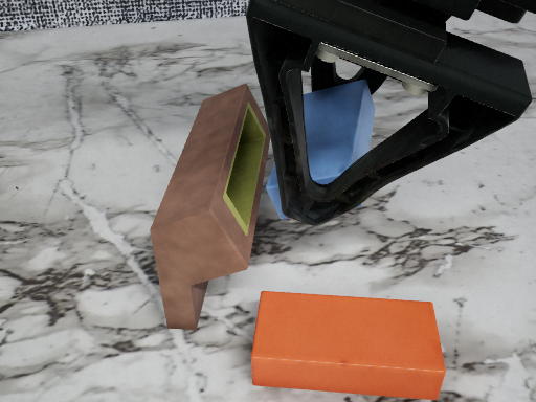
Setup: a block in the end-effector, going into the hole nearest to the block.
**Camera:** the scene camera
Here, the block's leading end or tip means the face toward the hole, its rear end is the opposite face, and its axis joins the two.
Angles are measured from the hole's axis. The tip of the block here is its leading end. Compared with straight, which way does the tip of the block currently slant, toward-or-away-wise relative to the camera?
Away from the camera
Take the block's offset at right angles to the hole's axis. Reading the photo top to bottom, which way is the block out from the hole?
Toward the bottom
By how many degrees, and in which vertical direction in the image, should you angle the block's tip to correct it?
7° down
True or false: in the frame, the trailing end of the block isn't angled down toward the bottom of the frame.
False
